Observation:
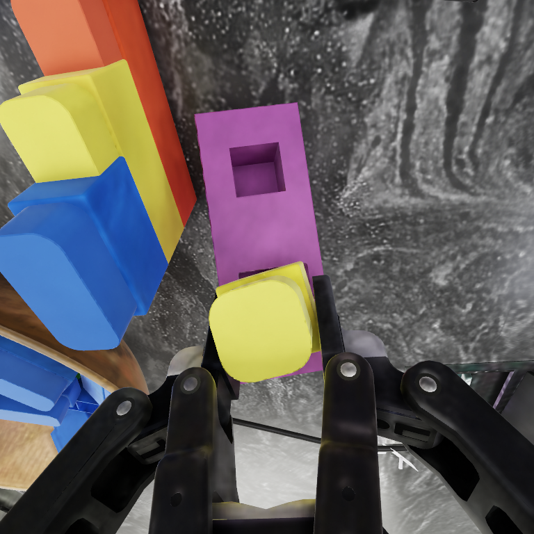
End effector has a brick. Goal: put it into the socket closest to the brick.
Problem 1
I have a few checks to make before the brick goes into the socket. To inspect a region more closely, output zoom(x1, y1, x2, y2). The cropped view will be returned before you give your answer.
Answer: zoom(220, 220, 380, 380)
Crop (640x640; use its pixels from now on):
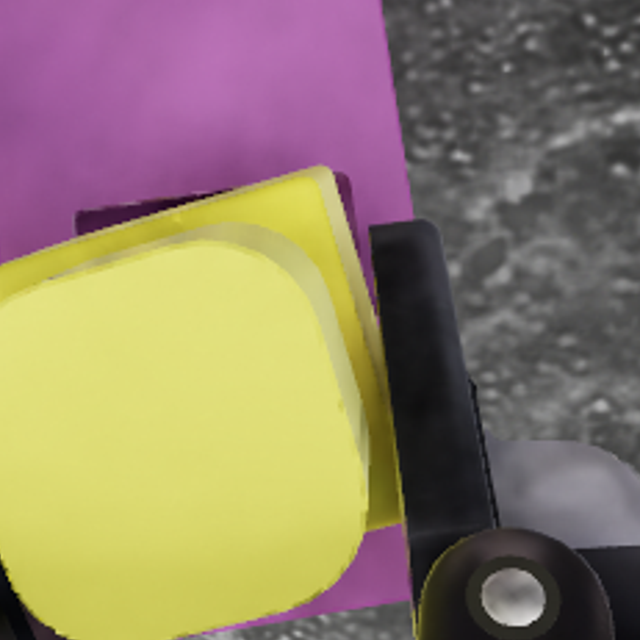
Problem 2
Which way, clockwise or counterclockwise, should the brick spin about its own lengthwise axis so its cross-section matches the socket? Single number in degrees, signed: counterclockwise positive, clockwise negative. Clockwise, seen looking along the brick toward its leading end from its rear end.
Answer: -8.2
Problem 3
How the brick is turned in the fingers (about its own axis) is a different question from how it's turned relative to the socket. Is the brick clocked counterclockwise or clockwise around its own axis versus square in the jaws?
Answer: Counterclockwise
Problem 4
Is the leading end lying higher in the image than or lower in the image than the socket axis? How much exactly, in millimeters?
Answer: Higher, 0.6 mm
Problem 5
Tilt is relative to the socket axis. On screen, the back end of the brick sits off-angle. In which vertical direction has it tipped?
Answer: Down
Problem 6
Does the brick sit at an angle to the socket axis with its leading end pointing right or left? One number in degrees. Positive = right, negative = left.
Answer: 11.5
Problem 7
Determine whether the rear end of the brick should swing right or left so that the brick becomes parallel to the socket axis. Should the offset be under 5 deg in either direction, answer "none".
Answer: Right
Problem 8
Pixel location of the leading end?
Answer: (237, 331)
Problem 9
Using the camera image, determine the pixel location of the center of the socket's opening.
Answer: (230, 330)
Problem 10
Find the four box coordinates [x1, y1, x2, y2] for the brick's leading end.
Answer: [71, 161, 408, 495]
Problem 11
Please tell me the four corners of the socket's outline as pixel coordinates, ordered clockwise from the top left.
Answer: (68, 210), (348, 169), (390, 449), (110, 495)
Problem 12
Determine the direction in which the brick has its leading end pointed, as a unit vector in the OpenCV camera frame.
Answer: [0.14, -0.04, 0.99]
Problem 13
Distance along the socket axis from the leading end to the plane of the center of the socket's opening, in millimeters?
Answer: Can't tell exactly when looking along the axis: about 0 to 17 mm. A look from the side would settle it.
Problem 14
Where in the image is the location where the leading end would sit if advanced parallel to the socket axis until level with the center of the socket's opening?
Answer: (231, 326)
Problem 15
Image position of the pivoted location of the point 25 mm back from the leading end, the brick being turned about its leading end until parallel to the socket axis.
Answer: (262, 351)
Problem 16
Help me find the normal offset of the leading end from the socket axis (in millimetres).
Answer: 0.6 mm
